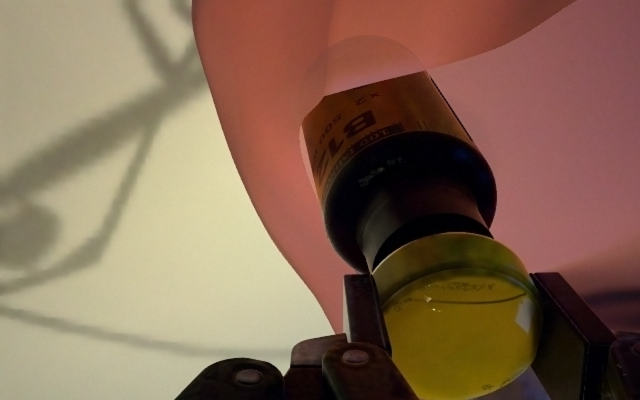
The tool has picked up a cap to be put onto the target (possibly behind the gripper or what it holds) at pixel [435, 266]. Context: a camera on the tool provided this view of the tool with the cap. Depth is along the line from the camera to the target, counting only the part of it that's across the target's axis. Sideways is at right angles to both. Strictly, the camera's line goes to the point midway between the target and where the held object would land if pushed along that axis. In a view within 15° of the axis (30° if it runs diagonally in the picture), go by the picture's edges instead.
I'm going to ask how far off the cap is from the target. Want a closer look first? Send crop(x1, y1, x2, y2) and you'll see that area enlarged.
crop(300, 150, 550, 400)
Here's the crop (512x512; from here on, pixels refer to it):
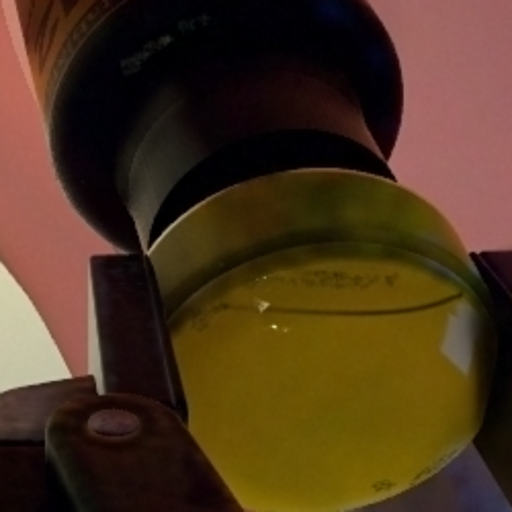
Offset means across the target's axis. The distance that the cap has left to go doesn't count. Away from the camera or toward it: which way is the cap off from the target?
away
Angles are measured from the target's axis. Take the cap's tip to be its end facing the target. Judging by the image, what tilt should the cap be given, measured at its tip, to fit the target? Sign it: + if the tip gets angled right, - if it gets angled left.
-4.9°
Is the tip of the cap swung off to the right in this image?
Yes.
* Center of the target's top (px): (276, 239)
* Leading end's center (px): (298, 306)
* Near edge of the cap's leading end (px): (245, 181)
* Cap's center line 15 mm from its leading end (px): (324, 400)
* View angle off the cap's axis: 43.3°
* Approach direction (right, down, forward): [-0.12, -0.53, 0.84]
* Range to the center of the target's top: 18.0 cm
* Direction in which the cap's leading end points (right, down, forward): [-0.04, -0.55, 0.83]
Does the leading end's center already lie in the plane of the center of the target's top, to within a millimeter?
No
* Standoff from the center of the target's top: 9.2 mm
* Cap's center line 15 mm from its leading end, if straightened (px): (335, 396)
